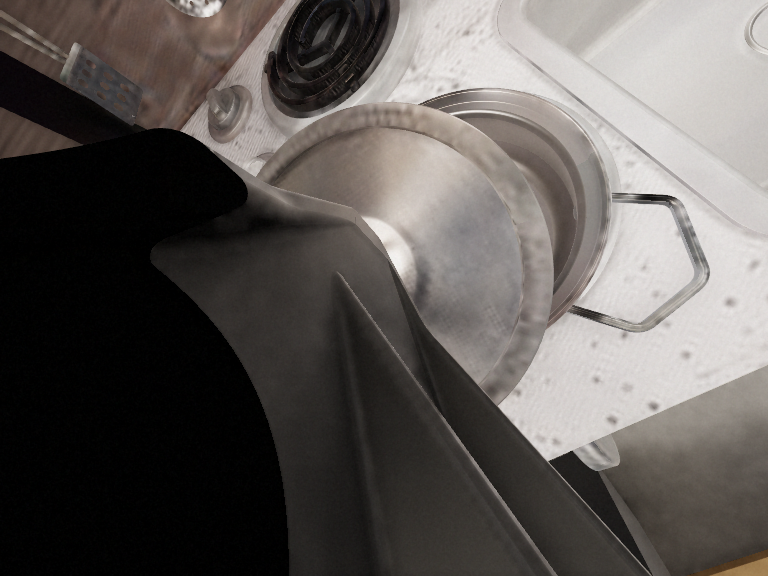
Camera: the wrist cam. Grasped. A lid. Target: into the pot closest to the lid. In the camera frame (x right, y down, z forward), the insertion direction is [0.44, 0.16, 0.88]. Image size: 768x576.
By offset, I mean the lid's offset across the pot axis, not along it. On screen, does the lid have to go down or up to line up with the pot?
Up

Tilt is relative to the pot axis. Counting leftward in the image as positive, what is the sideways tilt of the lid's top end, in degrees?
-8°

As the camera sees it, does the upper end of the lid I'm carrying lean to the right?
Yes

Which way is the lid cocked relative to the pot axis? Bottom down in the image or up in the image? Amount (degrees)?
13° up

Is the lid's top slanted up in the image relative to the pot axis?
no

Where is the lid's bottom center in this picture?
[362, 279]

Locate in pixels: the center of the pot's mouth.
[437, 218]

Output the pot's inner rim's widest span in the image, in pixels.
289

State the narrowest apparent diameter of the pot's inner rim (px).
246

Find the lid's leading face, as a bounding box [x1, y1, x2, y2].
[228, 103, 553, 446]

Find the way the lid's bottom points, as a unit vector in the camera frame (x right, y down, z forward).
[0.31, -0.05, 0.95]

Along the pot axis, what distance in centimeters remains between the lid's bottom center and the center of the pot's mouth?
2.90 cm

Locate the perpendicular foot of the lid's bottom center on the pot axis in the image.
[408, 179]

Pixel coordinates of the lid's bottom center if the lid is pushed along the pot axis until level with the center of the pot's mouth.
[402, 294]
